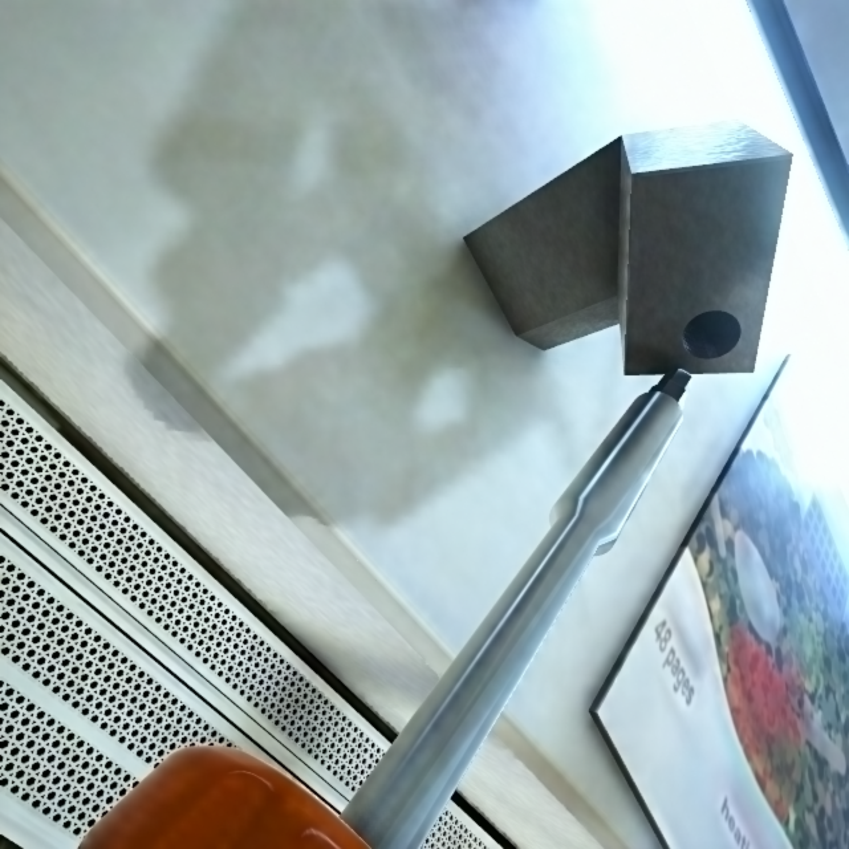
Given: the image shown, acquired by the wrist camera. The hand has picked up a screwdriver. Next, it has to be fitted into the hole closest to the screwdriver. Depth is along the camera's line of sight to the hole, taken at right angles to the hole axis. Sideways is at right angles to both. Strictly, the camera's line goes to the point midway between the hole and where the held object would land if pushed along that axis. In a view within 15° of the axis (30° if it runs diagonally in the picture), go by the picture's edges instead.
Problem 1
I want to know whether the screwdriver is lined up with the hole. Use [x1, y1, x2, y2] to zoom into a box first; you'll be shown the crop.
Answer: [560, 260, 800, 500]
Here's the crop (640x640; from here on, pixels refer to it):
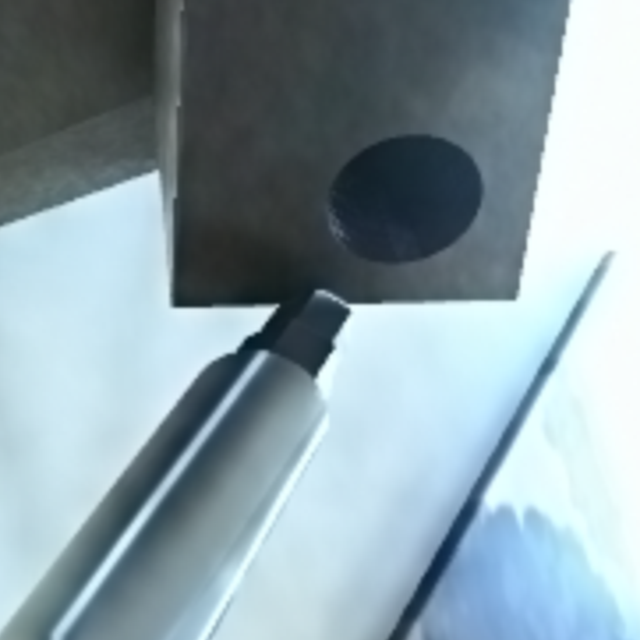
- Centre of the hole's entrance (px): [403, 201]
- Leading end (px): [328, 303]
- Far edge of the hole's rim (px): [420, 259]
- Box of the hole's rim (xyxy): [326, 135, 482, 263]
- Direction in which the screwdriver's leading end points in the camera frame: [0.56, -0.40, 0.72]
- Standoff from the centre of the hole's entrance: 0.4 mm
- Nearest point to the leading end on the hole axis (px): [404, 203]
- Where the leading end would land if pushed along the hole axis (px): [327, 300]
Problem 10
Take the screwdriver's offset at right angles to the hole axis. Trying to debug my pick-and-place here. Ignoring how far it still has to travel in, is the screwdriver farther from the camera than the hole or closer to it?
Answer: Farther
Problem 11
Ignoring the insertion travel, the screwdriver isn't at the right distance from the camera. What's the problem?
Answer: It's too far from the camera.
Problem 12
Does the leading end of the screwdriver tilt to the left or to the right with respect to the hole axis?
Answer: Right
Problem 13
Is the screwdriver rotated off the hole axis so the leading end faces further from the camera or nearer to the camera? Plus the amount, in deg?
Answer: Further, 15°
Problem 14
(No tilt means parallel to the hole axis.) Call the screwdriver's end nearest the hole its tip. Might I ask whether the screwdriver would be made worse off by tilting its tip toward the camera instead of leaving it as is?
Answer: No
